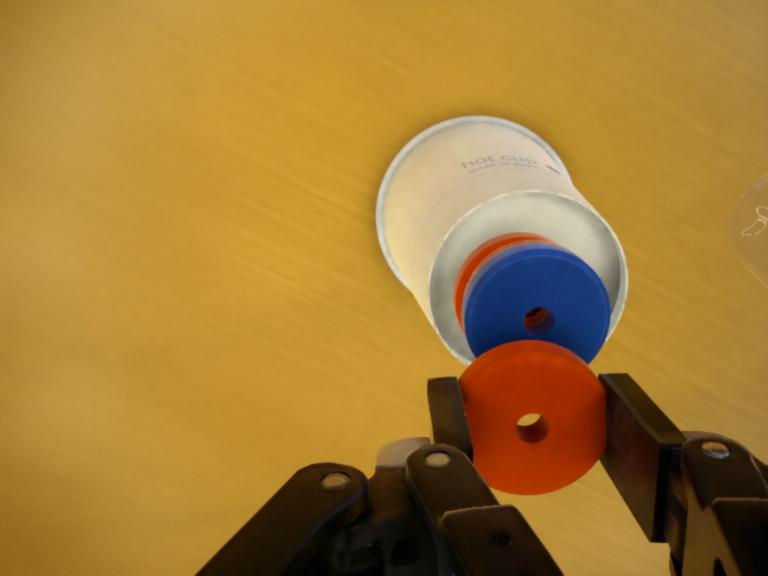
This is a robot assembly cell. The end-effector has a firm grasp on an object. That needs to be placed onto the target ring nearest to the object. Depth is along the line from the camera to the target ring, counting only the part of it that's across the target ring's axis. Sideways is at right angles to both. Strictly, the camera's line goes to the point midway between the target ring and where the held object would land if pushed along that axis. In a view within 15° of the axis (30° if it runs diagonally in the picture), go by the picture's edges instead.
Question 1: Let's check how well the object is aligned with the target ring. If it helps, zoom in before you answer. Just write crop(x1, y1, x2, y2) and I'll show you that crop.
crop(280, 140, 680, 540)
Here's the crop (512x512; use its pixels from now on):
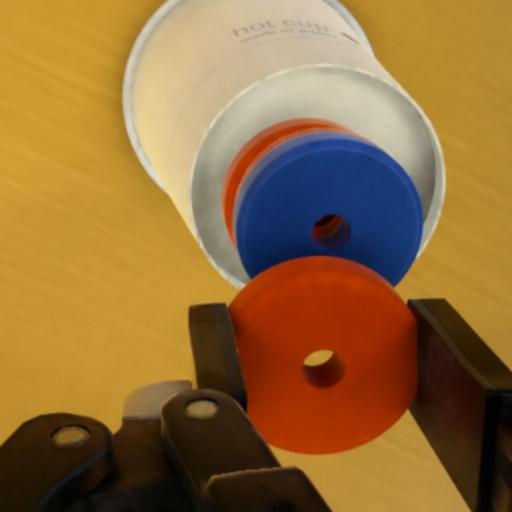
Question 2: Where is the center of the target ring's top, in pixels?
(331, 233)
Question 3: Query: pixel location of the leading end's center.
(312, 344)
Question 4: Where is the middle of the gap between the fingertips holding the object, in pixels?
(312, 344)
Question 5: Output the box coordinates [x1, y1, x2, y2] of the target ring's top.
[238, 142, 424, 318]
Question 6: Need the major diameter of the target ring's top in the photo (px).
189
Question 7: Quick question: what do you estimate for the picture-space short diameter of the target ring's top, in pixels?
172
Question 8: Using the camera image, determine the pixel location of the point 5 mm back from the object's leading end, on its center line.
(317, 356)
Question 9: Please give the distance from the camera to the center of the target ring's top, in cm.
17.9 cm
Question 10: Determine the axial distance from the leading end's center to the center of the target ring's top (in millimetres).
12
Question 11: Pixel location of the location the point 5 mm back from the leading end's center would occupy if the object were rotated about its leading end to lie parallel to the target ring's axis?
(318, 356)
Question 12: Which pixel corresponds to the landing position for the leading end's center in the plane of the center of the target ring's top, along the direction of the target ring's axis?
(300, 317)
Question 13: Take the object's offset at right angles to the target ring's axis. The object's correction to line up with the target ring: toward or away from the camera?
Toward
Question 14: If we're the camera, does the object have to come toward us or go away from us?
toward us
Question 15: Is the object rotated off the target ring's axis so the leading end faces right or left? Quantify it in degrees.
1° right
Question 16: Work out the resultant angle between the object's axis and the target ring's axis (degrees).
1
